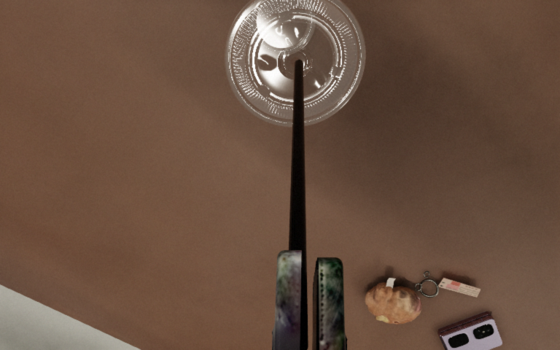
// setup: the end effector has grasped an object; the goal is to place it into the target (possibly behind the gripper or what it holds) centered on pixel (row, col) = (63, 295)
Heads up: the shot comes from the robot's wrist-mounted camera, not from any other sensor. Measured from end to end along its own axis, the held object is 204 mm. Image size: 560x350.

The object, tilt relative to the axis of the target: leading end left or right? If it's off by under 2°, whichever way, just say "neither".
Right
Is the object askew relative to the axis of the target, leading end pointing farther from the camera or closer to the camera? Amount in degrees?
Closer, 2°
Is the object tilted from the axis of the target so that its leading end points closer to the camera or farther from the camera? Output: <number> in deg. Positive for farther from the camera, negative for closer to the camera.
-2
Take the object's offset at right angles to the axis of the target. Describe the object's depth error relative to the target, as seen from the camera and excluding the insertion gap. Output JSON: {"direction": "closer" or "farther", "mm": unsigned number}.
{"direction": "closer", "mm": 7}
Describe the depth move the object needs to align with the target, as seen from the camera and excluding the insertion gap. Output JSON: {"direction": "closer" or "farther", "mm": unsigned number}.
{"direction": "farther", "mm": 7}
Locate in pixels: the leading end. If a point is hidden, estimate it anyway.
(298, 63)
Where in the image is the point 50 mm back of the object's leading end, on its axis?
(298, 95)
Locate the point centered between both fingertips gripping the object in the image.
(303, 267)
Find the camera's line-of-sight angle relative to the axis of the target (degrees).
17°
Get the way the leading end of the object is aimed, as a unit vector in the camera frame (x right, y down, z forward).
[0.04, -0.57, 0.82]
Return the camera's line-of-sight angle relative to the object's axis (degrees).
20°
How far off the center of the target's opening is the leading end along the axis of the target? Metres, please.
0.026 m
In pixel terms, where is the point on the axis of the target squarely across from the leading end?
(299, 74)
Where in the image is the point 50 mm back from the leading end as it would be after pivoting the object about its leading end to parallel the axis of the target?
(308, 90)
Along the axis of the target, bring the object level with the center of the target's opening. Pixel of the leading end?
(295, 52)
